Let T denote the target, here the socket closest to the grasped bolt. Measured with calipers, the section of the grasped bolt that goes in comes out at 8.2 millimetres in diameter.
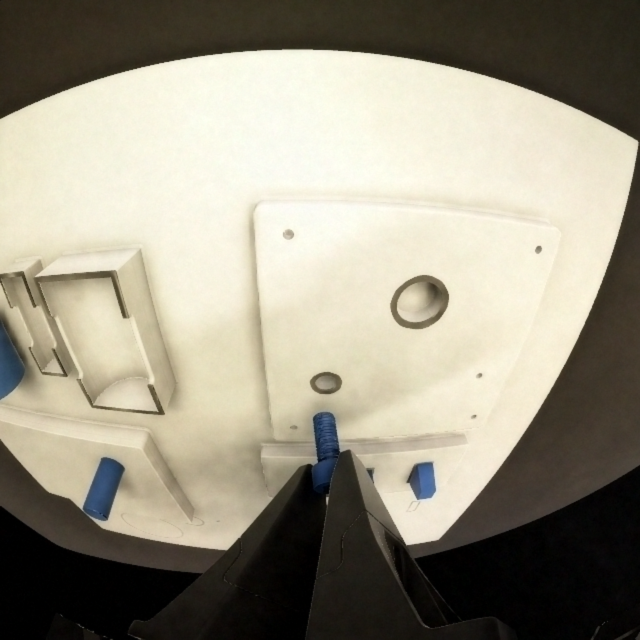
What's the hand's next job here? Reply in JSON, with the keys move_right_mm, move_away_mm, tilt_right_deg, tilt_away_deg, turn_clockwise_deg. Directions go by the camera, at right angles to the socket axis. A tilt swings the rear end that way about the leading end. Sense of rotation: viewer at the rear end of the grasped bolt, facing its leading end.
{"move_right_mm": 2.0, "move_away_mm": -2.5, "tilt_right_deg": -3, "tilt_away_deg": -7, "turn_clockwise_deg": 0}
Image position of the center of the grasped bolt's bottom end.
(323, 417)
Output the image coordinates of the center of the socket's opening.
(326, 383)
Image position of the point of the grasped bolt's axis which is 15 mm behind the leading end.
(328, 453)
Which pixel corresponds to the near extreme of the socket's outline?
(325, 375)
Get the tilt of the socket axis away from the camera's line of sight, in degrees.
45
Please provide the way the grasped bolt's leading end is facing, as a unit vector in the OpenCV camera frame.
[-0.10, -0.65, 0.75]
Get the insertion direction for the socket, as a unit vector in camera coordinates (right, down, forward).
[-0.04, -0.55, 0.83]
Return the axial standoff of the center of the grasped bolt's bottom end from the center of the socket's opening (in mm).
16
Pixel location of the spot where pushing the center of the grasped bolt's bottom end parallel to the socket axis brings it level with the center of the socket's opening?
(321, 388)
